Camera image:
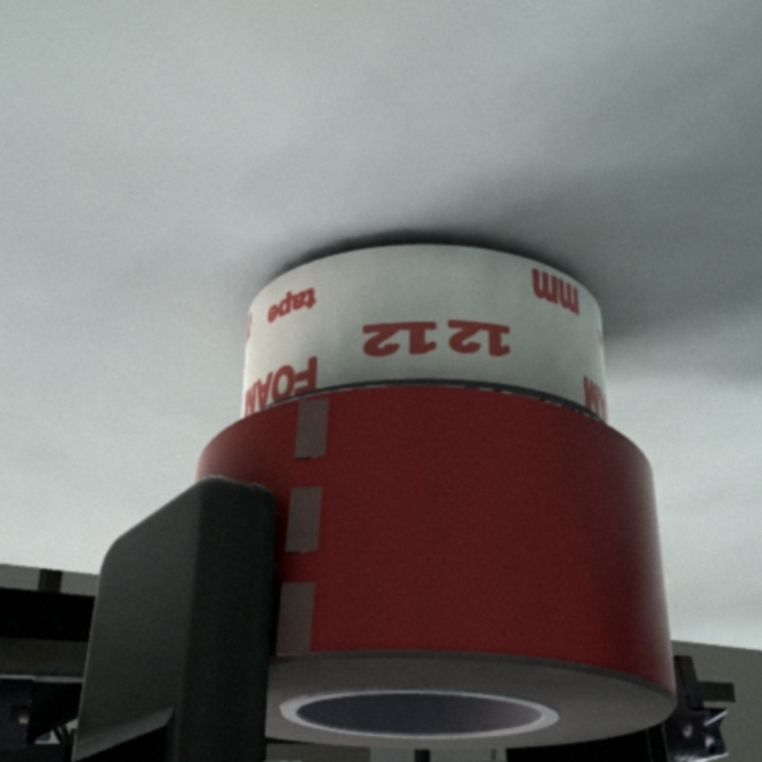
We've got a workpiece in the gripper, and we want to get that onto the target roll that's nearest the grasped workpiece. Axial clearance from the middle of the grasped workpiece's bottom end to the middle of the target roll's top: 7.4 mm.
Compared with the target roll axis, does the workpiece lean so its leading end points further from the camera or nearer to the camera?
further
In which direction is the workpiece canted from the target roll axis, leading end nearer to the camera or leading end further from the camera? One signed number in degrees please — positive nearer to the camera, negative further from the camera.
-8
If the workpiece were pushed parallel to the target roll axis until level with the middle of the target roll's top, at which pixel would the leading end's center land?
(423, 431)
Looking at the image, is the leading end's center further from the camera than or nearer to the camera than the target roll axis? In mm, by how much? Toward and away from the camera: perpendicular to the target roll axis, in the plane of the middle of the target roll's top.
5.4 mm nearer
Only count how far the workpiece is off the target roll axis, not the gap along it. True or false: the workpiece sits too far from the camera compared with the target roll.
False
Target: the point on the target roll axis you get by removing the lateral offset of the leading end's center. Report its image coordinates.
(425, 502)
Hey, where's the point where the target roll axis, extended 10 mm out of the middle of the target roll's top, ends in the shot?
(425, 522)
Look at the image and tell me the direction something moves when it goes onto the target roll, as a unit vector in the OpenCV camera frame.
[0.00, -0.94, 0.33]
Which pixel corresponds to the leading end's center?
(423, 491)
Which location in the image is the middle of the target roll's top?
(425, 445)
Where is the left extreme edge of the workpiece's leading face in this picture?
(198, 487)
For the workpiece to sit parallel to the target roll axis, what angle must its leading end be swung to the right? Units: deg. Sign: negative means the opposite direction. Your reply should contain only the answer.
-1
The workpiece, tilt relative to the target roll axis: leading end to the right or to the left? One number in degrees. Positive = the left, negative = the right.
-1
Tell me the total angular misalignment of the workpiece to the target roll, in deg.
8
